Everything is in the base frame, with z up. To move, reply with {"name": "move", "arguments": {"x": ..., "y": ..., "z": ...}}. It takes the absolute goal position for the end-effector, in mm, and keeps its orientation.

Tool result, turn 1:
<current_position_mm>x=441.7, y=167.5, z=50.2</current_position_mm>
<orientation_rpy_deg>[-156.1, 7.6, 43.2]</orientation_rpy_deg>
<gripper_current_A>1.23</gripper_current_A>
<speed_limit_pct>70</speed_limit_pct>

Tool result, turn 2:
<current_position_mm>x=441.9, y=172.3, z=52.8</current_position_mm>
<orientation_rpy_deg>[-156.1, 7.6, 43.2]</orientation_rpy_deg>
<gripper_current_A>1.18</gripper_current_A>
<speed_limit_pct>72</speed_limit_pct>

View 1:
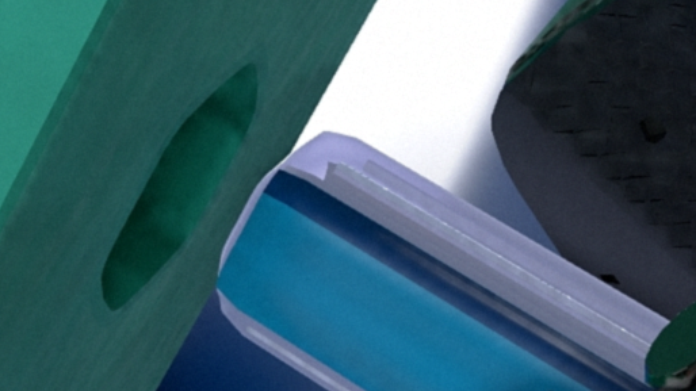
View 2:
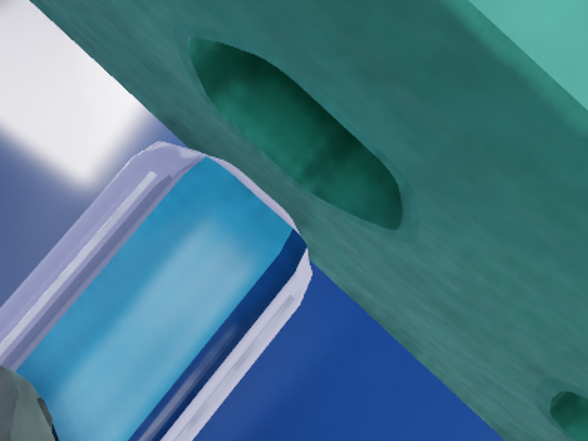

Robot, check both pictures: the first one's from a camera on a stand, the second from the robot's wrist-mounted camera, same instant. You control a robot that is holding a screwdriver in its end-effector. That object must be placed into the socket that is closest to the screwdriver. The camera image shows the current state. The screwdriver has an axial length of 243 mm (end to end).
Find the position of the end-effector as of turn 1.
x=441.7, y=167.5, z=50.2
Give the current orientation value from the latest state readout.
[-156.1, 7.6, 43.2]
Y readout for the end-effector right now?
172.3
